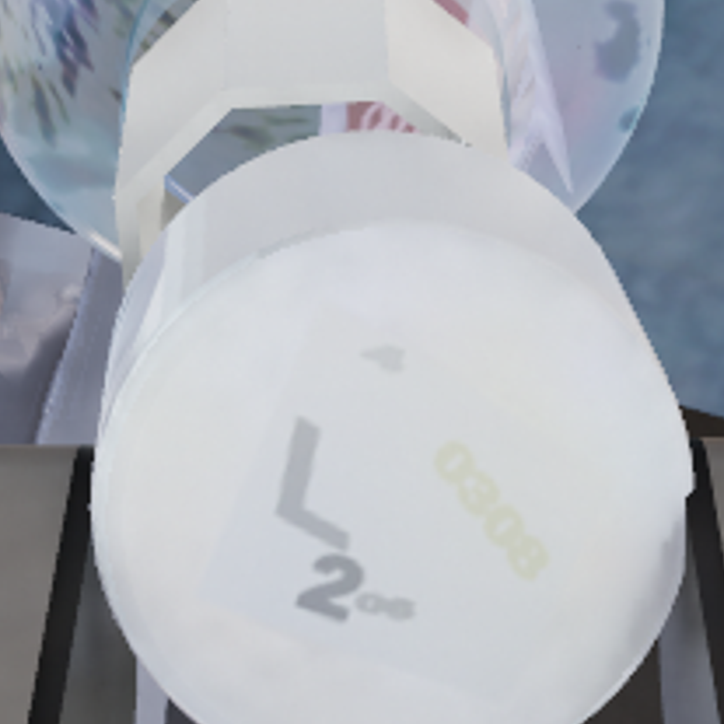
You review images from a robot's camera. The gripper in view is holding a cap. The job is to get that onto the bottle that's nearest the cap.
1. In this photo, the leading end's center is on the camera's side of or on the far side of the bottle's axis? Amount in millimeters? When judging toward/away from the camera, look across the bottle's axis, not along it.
far side, 4 mm
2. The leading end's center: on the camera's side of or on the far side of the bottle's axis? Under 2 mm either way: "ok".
far side
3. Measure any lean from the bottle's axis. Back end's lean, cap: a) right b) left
a
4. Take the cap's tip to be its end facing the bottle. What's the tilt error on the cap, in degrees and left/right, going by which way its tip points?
2.5° left
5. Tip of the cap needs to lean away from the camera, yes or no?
No
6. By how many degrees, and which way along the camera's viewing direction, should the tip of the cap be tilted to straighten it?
15.3° toward the camera
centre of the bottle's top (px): (319, 258)
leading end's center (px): (371, 377)
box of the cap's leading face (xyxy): [111, 126, 631, 618]
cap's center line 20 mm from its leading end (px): (393, 510)
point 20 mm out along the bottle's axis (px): (319, 450)
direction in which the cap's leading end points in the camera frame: [-0.02, -0.19, 0.98]
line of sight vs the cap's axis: 21.2°
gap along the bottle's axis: 8 mm
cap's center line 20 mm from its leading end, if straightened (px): (378, 594)
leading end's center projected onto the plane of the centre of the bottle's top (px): (369, 303)
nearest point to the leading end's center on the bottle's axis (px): (319, 331)
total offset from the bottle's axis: 5 mm
